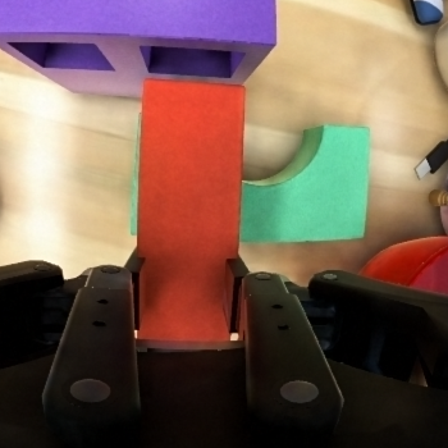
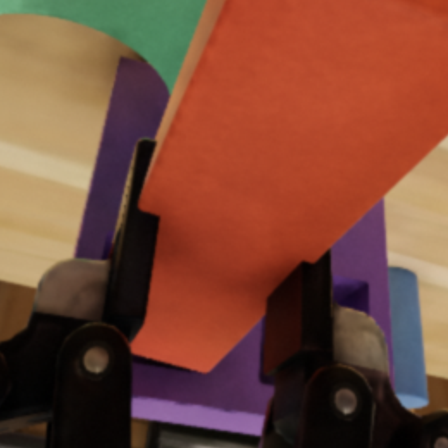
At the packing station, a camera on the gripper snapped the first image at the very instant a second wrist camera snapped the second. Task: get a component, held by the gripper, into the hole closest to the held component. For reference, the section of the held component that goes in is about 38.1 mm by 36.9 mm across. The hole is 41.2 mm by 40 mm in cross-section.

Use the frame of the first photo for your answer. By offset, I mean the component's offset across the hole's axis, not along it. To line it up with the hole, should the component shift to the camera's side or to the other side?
the other side

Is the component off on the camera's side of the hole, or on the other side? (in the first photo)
the camera's side

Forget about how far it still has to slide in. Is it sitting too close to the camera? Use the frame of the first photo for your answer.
Yes
